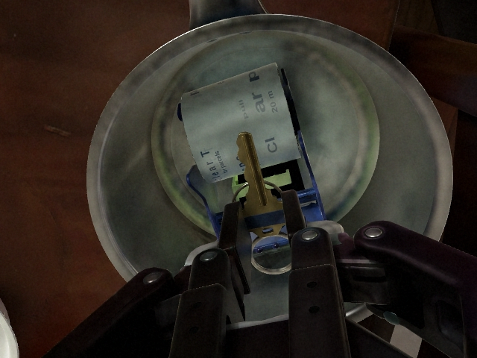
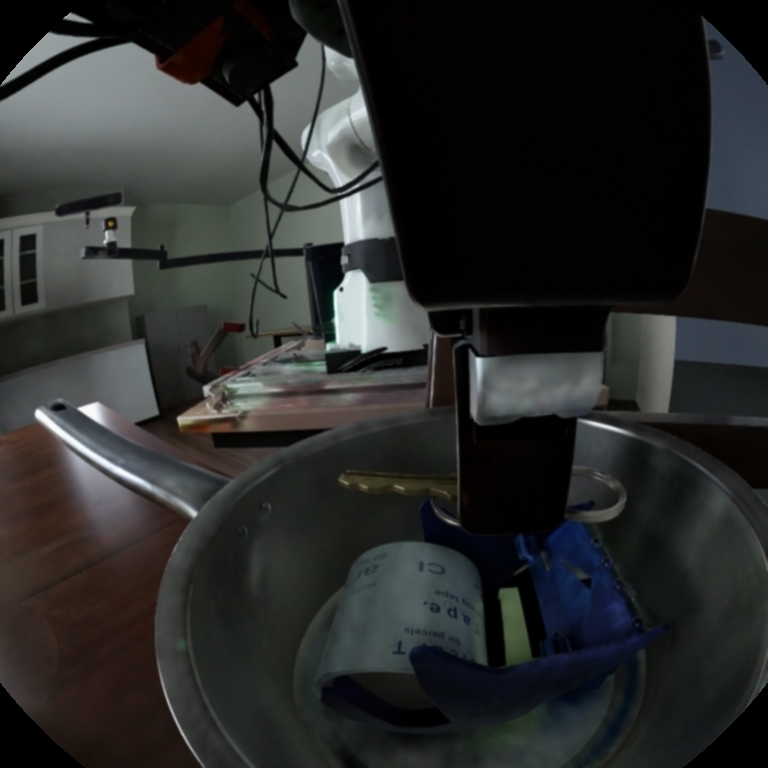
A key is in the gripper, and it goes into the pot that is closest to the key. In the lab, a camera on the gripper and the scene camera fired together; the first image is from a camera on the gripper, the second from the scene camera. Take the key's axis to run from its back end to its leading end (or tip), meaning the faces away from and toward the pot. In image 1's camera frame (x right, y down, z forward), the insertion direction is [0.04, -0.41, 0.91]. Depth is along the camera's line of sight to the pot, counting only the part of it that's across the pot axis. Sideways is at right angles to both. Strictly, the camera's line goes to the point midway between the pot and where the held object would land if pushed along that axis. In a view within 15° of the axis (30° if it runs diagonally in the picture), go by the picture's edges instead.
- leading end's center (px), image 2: [532, 501]
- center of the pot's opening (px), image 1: [265, 207]

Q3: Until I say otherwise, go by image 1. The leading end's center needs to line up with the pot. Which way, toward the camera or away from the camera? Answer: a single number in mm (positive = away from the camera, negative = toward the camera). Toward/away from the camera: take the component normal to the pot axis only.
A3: -9.3
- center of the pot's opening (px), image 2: [493, 503]

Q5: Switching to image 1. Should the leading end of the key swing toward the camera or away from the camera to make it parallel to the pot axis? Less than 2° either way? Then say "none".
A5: away

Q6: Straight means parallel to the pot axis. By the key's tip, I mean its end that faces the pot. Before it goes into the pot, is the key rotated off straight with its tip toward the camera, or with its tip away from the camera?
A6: It's rotated with its tip toward the camera.

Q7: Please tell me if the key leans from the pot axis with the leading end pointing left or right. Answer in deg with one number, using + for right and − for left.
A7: -1.1

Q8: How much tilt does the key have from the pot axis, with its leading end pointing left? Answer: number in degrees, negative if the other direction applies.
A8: 1.1
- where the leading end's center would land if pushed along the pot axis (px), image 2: [531, 505]
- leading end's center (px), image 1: [267, 227]
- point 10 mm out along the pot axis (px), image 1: [266, 218]
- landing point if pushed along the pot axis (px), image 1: [267, 226]
